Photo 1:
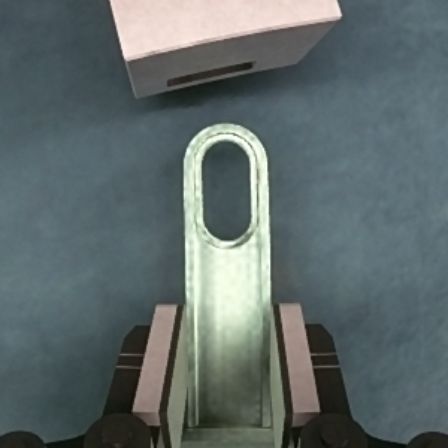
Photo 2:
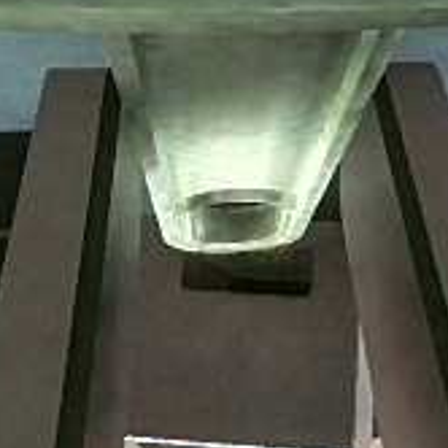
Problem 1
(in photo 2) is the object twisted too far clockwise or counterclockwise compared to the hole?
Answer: counterclockwise

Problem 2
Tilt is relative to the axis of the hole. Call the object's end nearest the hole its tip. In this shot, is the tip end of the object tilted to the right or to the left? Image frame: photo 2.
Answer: It's tilted to the left.

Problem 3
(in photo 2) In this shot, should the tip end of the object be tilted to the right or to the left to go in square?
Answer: It should be tilted to the right.

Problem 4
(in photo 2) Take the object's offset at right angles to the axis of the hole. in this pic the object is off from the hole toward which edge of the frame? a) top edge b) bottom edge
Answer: a
